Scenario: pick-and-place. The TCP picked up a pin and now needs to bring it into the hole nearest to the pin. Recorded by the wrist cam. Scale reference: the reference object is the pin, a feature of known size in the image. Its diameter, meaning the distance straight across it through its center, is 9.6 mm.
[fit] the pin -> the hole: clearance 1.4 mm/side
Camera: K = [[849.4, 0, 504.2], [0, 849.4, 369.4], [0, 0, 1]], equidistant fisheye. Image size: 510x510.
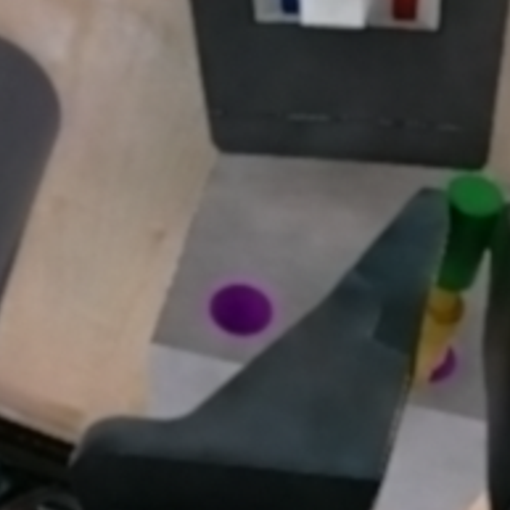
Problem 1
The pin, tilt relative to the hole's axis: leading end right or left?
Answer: right

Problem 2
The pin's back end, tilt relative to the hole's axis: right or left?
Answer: left

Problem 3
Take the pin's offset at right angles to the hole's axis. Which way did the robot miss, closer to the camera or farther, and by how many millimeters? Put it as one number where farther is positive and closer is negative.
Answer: -9.2 mm

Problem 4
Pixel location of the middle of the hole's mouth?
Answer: [425, 354]

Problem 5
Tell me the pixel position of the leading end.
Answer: [415, 386]

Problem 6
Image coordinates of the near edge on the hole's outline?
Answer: [414, 375]

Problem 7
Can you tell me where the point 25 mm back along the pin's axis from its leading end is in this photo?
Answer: [438, 312]

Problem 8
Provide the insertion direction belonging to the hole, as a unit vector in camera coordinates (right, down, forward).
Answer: [-0.36, 0.53, 0.77]

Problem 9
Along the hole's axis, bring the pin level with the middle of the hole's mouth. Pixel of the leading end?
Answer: [413, 388]

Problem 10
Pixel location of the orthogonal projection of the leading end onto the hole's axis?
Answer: [426, 352]

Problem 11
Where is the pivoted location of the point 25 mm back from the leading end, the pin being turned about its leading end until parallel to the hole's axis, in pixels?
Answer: [452, 317]

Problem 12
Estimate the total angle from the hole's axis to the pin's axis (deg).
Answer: 7
